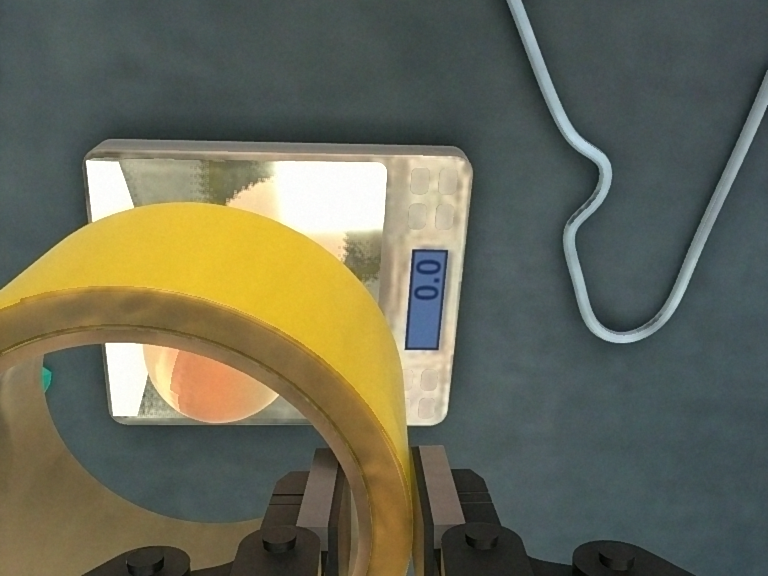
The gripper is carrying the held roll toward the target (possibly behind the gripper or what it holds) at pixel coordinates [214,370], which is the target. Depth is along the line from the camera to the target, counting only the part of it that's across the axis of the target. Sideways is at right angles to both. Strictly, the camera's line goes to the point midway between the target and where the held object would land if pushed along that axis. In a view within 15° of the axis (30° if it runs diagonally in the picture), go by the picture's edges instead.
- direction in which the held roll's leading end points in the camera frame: [-0.01, -0.38, 0.93]
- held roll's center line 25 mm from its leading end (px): (180, 451)
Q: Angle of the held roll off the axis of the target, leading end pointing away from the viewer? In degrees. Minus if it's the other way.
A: 1
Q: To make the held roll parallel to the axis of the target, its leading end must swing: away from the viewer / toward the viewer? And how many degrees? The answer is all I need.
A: 1° toward
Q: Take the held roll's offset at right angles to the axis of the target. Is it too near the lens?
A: Yes
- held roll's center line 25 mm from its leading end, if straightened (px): (184, 454)
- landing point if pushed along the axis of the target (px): (218, 353)
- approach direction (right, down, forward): [-0.04, -0.41, 0.91]
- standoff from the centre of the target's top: 21.5 mm
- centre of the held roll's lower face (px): (204, 394)
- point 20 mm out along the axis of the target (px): (201, 409)
